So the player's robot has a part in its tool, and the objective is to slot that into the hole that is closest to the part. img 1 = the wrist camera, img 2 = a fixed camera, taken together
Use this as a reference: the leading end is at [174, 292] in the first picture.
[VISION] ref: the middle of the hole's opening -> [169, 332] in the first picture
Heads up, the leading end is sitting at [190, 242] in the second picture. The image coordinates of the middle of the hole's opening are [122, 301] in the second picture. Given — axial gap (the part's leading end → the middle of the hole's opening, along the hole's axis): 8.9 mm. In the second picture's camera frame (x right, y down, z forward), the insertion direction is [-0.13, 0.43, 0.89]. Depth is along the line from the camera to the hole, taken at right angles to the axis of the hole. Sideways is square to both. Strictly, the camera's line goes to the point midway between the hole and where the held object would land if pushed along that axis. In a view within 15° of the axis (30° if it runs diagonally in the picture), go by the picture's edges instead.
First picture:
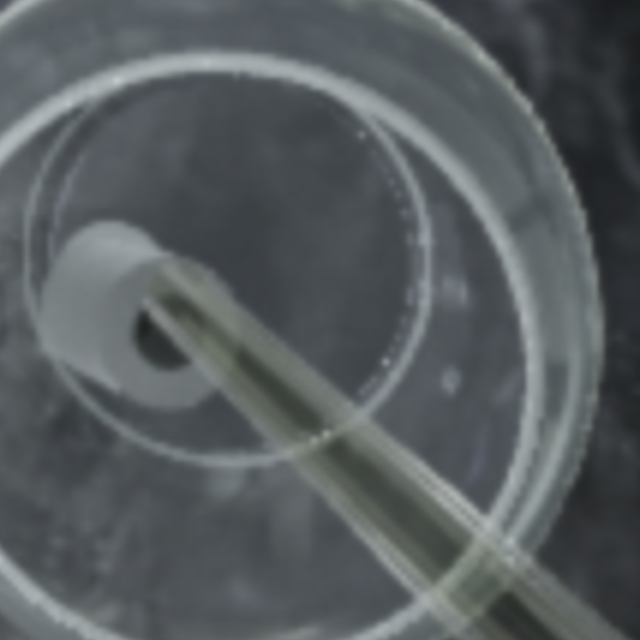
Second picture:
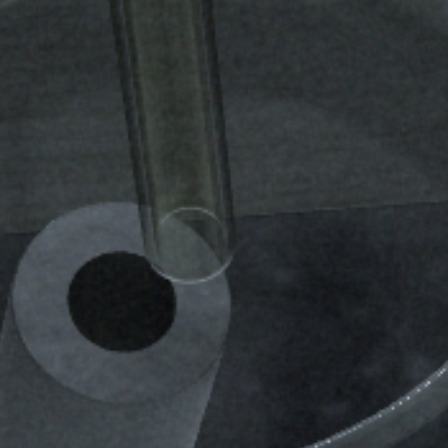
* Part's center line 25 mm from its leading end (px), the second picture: [178, 144]
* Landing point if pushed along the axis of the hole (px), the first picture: [157, 287]
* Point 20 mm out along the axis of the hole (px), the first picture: [210, 348]
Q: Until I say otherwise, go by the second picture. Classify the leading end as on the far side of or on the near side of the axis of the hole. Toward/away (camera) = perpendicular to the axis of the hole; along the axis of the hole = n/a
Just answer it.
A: Far side
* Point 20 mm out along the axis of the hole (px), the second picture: [141, 228]
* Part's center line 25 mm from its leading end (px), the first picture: [221, 337]
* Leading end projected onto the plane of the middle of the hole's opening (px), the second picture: [181, 274]
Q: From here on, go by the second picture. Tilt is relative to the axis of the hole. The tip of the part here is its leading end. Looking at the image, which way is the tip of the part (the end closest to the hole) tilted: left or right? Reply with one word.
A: right
